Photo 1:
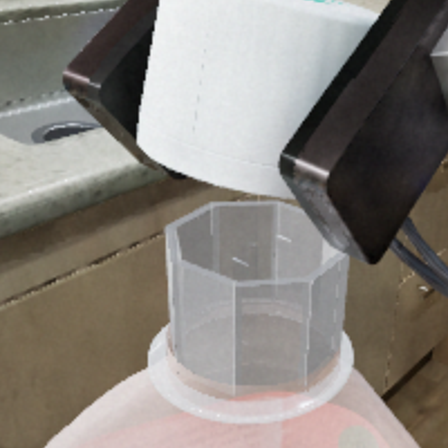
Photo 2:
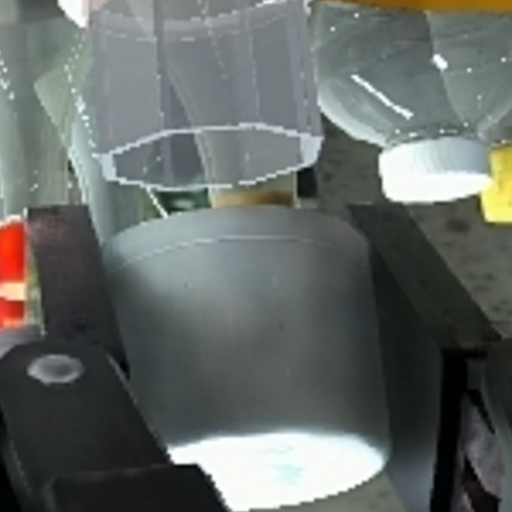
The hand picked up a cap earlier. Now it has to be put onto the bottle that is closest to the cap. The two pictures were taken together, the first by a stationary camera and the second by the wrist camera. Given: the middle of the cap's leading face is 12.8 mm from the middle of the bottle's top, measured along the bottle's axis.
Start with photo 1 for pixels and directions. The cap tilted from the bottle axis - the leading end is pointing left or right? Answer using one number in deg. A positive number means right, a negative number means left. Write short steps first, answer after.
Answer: Leading end at (262, 161)
20 mm back along its center line: (285, 18)
If it were straight, that would be at (265, 19)
The difference has a component of 20.3 px right
At about 7.99 px/mm, that's 20.3 / 7.99 = 2.5 mm
Its tail end leans asin(2.5 / 20) = 7° that way, so its leading end points left
Answer: -7

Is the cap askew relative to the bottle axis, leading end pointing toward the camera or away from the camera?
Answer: toward

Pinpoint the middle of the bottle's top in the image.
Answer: (258, 239)

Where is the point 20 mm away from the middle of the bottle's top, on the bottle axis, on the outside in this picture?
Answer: (261, 113)

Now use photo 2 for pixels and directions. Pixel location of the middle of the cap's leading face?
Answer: (222, 267)

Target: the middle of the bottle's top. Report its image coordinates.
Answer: (209, 159)

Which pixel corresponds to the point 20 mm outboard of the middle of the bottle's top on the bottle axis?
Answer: (227, 331)

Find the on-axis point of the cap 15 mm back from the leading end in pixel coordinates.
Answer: (240, 395)

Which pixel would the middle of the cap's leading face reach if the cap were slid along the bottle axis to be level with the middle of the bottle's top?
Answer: (211, 159)

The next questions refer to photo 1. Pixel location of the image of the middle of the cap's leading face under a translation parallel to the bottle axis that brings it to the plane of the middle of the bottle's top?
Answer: (260, 239)
